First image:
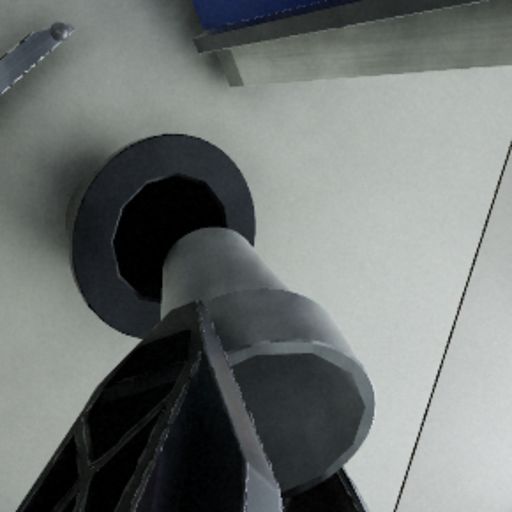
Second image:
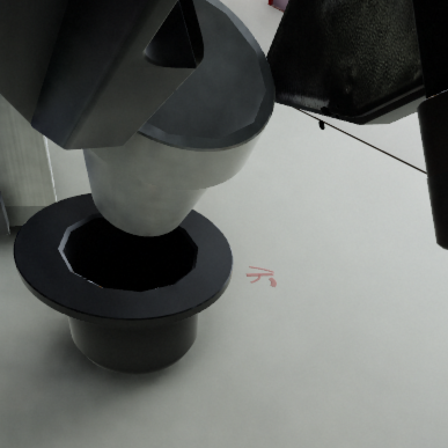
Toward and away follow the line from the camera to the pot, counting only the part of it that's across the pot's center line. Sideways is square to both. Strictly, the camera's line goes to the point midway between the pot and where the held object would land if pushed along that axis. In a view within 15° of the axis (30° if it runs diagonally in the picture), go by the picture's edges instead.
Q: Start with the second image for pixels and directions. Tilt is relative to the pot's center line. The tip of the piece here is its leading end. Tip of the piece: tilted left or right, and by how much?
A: Left by 7°
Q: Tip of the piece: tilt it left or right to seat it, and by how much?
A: Right by 7°
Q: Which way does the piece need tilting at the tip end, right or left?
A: Right
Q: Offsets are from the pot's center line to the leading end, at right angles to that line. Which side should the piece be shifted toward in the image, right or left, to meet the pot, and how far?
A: Left, 2 mm
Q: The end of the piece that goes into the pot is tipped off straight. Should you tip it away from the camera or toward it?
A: toward
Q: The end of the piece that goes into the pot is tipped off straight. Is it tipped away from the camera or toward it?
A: away
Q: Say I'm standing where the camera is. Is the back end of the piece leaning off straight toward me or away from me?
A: Toward
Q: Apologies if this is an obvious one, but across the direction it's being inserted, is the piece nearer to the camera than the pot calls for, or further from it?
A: nearer
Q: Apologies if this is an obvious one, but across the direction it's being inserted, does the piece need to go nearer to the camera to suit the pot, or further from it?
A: further
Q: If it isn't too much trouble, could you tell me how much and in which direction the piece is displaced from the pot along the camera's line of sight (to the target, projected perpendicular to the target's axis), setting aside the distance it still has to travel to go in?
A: 1 mm toward the camera
